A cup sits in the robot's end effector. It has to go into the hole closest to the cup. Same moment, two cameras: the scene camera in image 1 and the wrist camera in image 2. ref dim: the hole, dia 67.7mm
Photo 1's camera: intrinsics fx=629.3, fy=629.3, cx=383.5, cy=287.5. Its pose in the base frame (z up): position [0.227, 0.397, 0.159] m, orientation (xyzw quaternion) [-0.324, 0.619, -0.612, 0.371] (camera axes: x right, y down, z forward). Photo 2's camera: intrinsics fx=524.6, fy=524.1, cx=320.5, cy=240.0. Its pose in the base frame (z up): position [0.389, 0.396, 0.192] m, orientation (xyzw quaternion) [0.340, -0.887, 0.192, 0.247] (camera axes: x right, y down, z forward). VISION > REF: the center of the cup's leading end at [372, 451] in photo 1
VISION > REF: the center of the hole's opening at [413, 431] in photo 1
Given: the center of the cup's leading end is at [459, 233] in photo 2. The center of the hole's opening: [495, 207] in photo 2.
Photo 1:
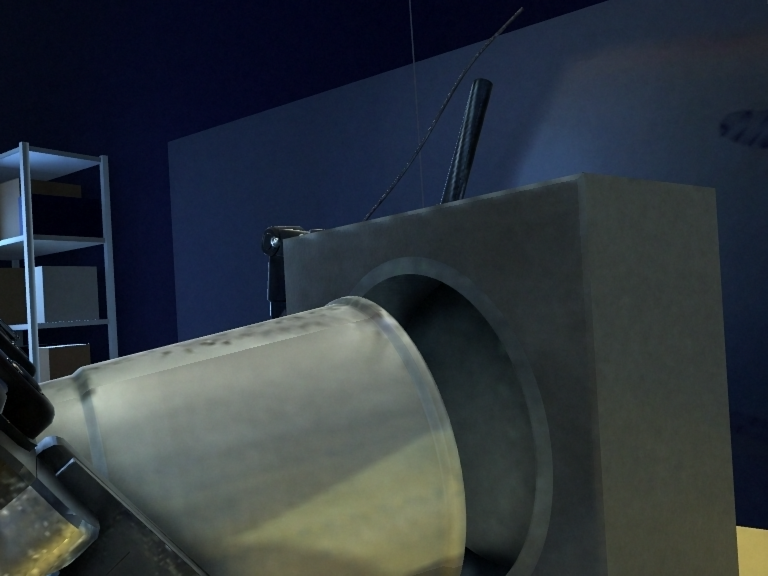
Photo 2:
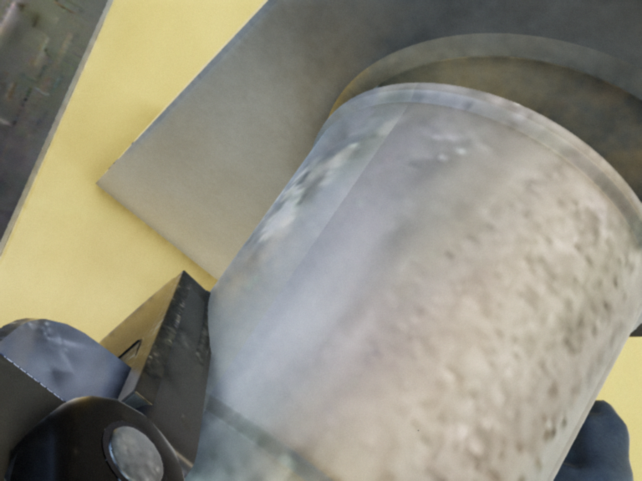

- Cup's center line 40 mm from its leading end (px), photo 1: [178, 506]
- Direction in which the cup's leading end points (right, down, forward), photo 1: [0.86, -0.12, 0.50]
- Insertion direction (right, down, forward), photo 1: [0.80, -0.04, 0.60]
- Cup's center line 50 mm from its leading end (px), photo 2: [306, 471]
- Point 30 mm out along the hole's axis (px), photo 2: [444, 339]
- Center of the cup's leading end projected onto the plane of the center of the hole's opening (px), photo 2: [473, 200]
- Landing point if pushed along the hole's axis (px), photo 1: [404, 443]
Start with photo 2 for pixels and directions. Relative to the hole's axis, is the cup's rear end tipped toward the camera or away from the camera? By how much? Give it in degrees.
Toward, 1°
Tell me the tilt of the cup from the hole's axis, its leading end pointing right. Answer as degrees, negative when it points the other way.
8
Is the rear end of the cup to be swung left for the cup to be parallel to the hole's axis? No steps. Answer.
No
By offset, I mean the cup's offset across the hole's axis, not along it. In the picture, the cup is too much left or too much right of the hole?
Too much left
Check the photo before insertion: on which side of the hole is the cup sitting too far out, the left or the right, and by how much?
The left, 4 mm
